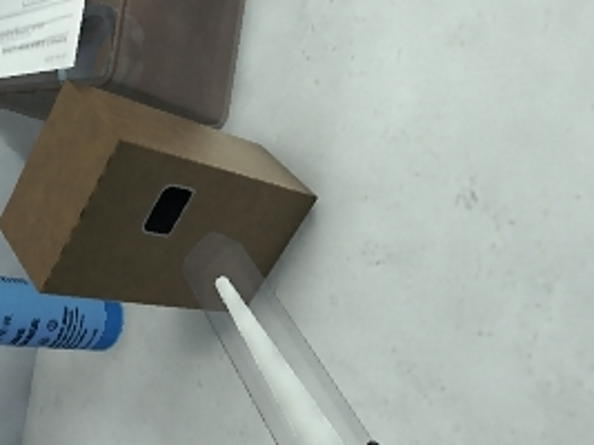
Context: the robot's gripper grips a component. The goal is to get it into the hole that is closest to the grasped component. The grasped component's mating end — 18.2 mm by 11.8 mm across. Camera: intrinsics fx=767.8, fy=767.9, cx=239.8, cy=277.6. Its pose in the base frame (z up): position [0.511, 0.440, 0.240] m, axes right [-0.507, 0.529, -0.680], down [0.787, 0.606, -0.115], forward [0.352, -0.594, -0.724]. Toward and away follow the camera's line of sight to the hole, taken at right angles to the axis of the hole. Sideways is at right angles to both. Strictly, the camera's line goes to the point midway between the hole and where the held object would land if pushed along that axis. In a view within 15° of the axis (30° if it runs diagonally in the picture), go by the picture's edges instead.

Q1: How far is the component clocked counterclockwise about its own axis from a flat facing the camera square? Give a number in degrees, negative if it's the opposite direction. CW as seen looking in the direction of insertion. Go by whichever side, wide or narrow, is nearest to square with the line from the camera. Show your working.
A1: Across its leading end, its midline runs from [192, 266] to [219, 234]
Square to the camera, that would run from [187, 261] to [224, 238]
So it's rolled about 24° counterclockwise
So: 24
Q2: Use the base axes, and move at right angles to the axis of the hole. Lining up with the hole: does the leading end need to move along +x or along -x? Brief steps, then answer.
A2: Move right ≈ -1.0 mm, along [-0.89, 0.00, -0.45]
Move to the far side ≈ 9.5 mm, along [0.45, 0.00, -0.89]
x: -1.0 × -0.89 + 9.5 × 0.45 = 5.2 mm
So: +x
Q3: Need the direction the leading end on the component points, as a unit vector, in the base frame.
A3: [-0.03, -0.98, -0.19]
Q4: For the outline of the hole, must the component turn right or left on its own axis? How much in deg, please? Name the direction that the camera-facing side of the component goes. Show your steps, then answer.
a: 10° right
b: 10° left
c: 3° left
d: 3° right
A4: Across its leading end, its midline runs from [192, 266] to [219, 234]
Matched to the hole, that would run from [195, 267] to [216, 233]
So it's rolled about 10° right
So: b
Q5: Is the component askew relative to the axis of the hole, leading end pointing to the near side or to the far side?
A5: far side
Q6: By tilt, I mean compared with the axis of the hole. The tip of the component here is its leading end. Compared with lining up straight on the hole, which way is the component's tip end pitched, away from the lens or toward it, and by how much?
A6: Away from the lens, 9°
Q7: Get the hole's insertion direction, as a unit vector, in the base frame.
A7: [0.00, -1.00, 0.00]
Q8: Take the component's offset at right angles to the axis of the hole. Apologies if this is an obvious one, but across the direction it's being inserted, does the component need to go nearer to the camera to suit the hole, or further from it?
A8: further
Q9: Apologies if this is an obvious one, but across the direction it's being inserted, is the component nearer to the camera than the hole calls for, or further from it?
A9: nearer
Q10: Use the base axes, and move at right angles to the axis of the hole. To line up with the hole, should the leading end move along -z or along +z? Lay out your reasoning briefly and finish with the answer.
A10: Move right ≈ -1.0 mm, along [-0.89, 0.00, -0.45]
Move to the far side ≈ 9.5 mm, along [0.45, 0.00, -0.89]
z: -1.0 × -0.45 + 9.5 × -0.89 = -8.0 mm
So: -z
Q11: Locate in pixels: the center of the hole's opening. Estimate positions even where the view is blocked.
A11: [167, 210]
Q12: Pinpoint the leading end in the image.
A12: [205, 250]
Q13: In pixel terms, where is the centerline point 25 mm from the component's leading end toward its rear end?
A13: [236, 299]
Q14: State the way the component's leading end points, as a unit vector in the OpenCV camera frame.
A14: [-0.38, -0.59, 0.71]
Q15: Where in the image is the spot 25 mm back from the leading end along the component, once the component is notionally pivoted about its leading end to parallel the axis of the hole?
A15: [248, 300]
